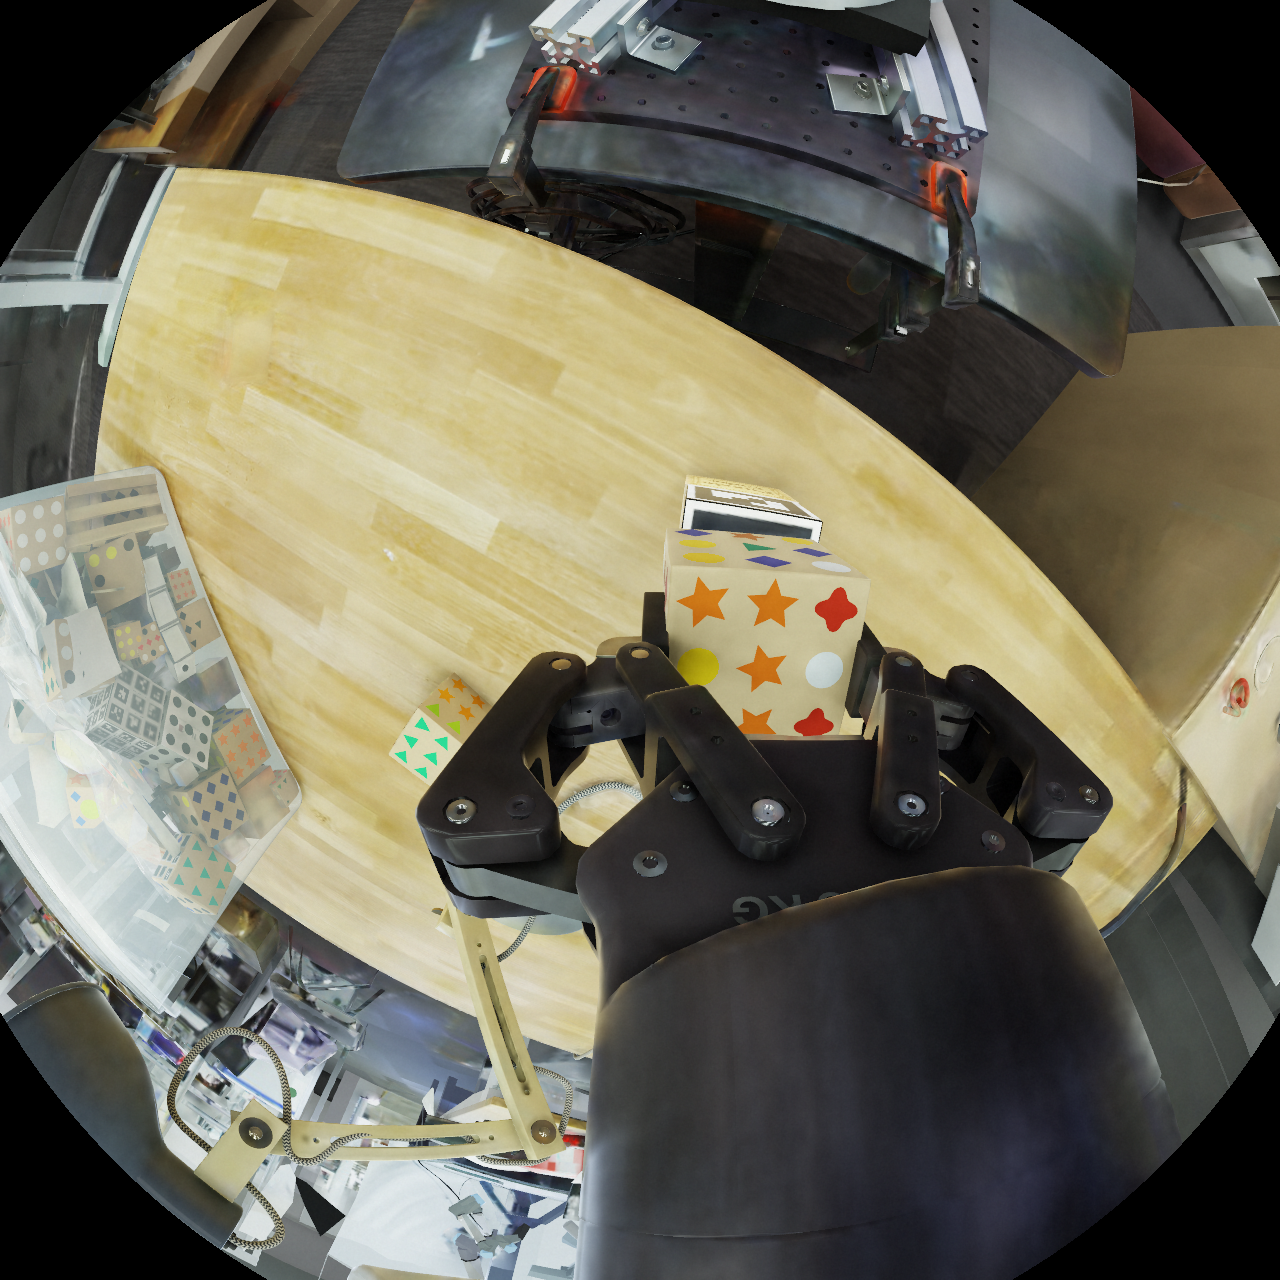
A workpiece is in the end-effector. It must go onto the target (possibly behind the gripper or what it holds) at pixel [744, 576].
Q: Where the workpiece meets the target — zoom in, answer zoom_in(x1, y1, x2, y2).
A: zoom_in(590, 410, 930, 750)
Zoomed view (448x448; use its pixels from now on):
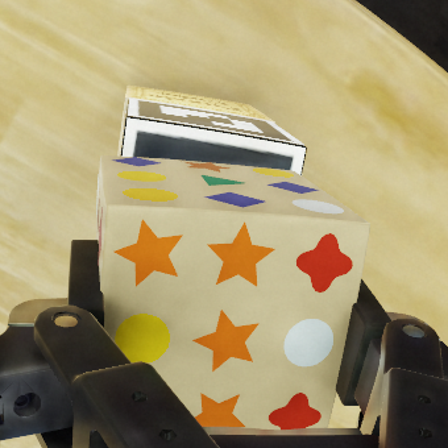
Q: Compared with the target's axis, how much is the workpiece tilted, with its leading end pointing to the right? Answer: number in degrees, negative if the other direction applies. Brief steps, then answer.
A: Leading end at [191, 257]
50 mm back along its center line: [222, 327]
If it were straight, that would be at [207, 330]
The difference has a component of 15.4 px to the right
At about 4.46 px/mm, that's 15.4 / 4.46 = 3.5 mm
Its rear end leans asin(3.5 / 50) = 4° that way, so its leading end points to the left
Final answer: -4
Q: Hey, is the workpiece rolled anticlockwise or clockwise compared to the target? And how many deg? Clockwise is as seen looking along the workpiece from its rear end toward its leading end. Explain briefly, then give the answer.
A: Across its leading end, its midline runs from [94, 251] to [283, 263]
Matched to the target, that would run from [95, 245] to [282, 269]
So it's rolled about 4° anticlockwise
Final answer: anticlockwise, 4°
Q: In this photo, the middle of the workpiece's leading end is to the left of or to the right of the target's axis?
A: left
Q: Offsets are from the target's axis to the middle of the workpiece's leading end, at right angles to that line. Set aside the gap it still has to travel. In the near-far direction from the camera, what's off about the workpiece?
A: It's too far from the camera.
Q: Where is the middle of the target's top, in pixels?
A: [203, 219]
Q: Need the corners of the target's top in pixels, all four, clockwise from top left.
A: [124, 115], [308, 145], [270, 314], [100, 290]
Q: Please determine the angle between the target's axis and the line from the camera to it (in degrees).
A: 17°
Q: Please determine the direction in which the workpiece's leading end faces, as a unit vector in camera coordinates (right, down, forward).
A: [0.03, -0.38, 0.93]
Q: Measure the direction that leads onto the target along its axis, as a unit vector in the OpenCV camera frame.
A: [0.10, -0.39, 0.92]
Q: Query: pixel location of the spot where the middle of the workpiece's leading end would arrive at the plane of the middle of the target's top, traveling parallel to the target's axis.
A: [188, 245]
